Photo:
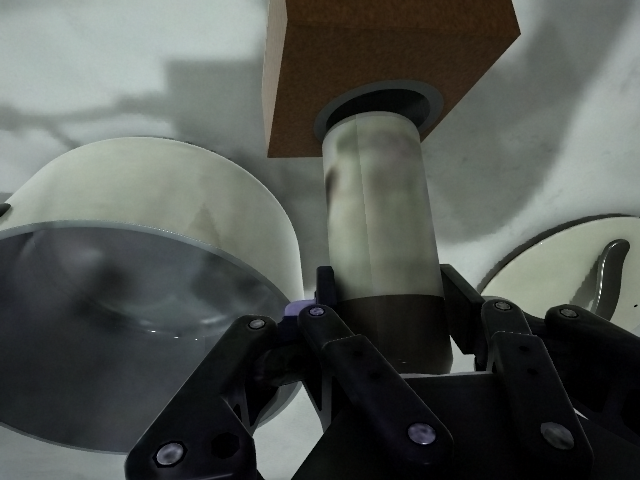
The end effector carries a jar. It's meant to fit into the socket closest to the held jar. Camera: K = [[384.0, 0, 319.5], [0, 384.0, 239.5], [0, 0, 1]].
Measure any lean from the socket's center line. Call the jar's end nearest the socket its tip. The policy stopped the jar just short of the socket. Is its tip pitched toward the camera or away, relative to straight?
Its tip is pitched away from the camera.
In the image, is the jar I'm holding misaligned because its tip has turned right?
Yes
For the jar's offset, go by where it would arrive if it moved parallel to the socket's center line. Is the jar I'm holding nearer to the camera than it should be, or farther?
It's farther than it should be.
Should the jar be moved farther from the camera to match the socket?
No
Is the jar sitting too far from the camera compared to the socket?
Yes
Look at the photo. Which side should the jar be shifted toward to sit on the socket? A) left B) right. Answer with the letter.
B
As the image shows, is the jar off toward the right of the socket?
No
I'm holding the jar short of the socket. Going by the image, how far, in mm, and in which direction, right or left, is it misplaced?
4.9 mm, left
